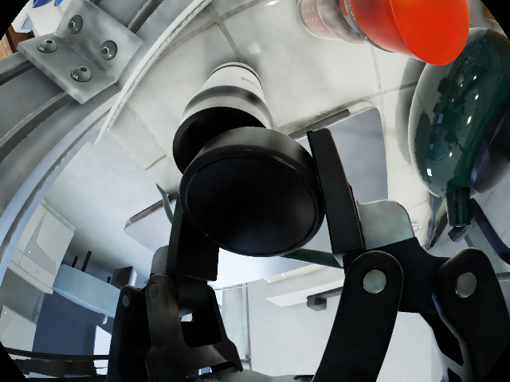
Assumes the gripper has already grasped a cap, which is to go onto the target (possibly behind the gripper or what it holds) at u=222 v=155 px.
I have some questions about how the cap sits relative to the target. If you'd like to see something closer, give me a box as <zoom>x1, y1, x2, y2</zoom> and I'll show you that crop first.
<zoom>120, 0, 390, 270</zoom>
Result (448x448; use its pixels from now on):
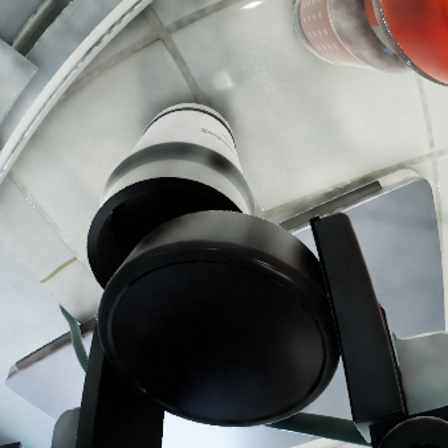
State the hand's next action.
Tilt the cap's back end 11° right and 4° away from the camera, pivoting on its leading end. Shift the cap 12 mm left and 4 mm towards the camera. Then slide it straight on.
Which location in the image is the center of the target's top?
(170, 258)
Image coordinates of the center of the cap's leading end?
(224, 312)
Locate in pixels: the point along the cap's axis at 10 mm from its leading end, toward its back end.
(216, 345)
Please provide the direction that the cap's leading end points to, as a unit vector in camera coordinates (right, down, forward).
[0.15, -0.62, 0.77]
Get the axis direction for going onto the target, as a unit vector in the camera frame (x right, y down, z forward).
[-0.04, -0.69, 0.72]
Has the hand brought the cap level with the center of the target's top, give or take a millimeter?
no
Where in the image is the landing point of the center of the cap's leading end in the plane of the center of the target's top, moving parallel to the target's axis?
(221, 273)
